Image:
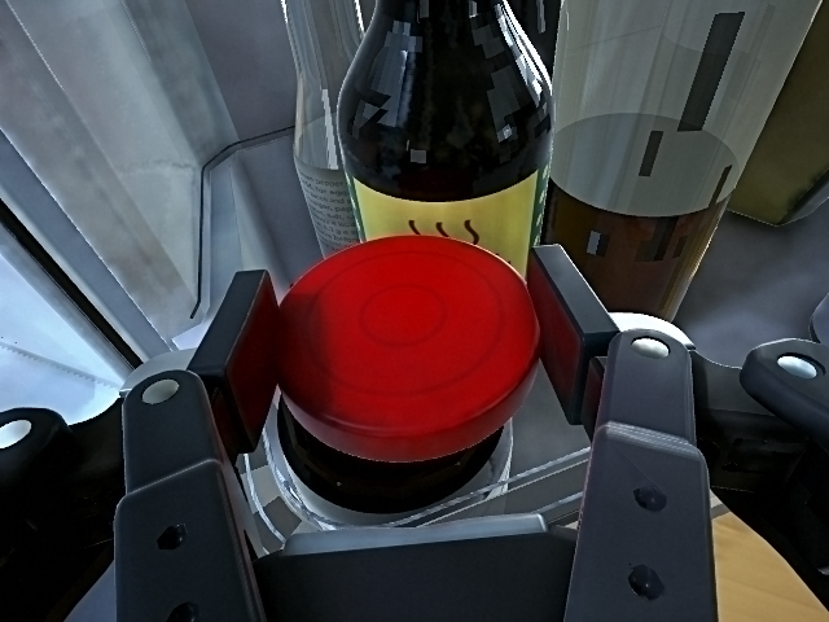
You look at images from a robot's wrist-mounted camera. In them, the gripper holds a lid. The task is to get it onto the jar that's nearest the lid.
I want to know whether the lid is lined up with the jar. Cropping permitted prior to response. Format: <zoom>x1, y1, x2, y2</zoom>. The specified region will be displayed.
<zoom>140, 152, 610, 622</zoom>
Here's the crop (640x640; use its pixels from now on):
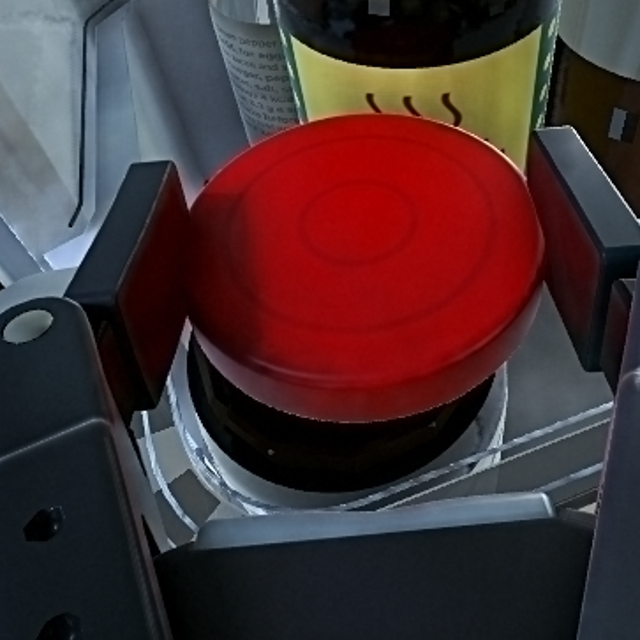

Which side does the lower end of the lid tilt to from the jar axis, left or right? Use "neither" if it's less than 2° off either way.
neither

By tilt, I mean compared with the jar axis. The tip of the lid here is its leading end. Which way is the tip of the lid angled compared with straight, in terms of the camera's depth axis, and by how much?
Toward the camera, 4°

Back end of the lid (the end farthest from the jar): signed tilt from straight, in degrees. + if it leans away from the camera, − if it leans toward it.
4°

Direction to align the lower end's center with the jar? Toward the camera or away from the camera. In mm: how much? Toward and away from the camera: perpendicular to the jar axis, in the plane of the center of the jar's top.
toward, 1 mm

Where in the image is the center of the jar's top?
(336,313)

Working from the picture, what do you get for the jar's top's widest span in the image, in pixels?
292 px

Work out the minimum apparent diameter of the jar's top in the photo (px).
246 px

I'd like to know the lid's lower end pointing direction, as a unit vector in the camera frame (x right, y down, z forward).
[0.08, 0.70, 0.71]

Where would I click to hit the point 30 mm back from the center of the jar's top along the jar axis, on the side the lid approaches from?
(314,214)

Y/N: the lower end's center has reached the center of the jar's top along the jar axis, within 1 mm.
no

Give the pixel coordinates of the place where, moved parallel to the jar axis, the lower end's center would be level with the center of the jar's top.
(369,302)
